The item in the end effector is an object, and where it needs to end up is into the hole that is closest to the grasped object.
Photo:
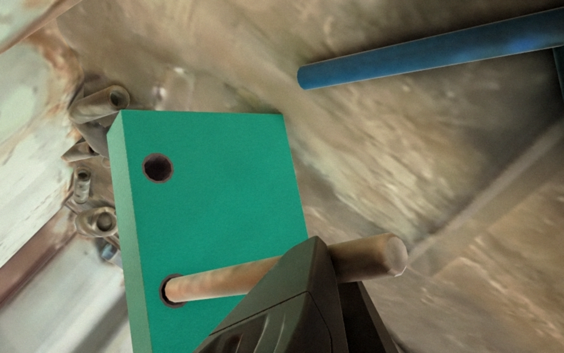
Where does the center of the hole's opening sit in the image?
x=175, y=290
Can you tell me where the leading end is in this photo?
x=174, y=290
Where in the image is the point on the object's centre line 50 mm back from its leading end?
x=239, y=279
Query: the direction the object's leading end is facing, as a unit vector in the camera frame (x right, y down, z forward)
[-0.61, 0.26, 0.74]
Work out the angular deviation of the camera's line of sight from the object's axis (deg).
25°
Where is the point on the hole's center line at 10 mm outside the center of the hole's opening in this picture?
x=182, y=289
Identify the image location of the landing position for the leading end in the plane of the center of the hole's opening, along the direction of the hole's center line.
x=158, y=293
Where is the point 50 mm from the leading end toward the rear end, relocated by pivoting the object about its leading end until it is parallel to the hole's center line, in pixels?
x=223, y=280
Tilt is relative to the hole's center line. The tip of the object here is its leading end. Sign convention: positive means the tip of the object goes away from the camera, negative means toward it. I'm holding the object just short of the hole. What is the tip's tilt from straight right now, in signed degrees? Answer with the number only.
-7
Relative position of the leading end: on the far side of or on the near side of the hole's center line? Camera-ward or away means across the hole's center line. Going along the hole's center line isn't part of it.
near side
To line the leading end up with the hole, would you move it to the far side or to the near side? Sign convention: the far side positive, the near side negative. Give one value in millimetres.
8.0
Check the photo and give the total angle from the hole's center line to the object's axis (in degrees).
7°
